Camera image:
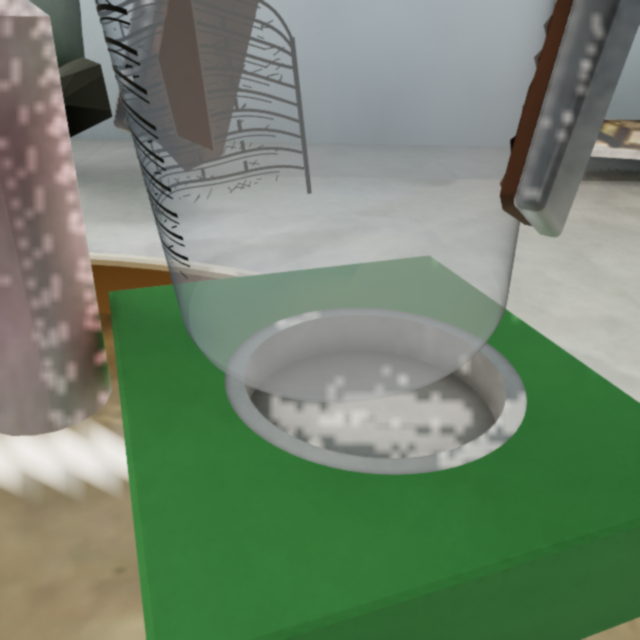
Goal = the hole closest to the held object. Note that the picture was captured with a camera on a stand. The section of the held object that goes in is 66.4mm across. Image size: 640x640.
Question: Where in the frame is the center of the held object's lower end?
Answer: [342, 293]

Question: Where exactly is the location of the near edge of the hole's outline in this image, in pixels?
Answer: [371, 457]

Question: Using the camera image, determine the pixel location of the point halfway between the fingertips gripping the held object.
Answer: [325, 174]

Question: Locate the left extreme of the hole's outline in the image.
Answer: [246, 363]

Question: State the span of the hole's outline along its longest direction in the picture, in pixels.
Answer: 262 px

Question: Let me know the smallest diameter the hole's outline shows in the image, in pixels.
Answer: 141 px

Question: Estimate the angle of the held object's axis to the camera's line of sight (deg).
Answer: 53.9°

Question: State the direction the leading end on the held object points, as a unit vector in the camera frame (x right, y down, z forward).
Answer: [0.07, 0.78, 0.62]

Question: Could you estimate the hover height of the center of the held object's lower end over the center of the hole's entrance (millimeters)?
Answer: 30.8 mm

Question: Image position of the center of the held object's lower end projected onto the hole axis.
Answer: [382, 263]

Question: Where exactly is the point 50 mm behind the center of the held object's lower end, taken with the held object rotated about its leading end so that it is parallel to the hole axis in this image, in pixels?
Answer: [355, 31]

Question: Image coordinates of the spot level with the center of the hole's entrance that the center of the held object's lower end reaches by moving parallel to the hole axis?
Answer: [336, 412]

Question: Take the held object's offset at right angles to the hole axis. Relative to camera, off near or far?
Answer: Near

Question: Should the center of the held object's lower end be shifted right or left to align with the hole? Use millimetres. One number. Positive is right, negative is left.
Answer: 8.5

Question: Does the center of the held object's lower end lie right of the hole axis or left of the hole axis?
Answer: left

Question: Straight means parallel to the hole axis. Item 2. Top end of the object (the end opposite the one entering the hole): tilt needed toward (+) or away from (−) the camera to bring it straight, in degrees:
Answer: -11.7°

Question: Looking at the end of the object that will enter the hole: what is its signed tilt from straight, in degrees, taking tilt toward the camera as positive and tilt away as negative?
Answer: -11.7°

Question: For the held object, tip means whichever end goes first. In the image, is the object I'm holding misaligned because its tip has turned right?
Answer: Yes

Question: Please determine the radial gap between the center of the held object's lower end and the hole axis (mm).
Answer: 20.6 mm
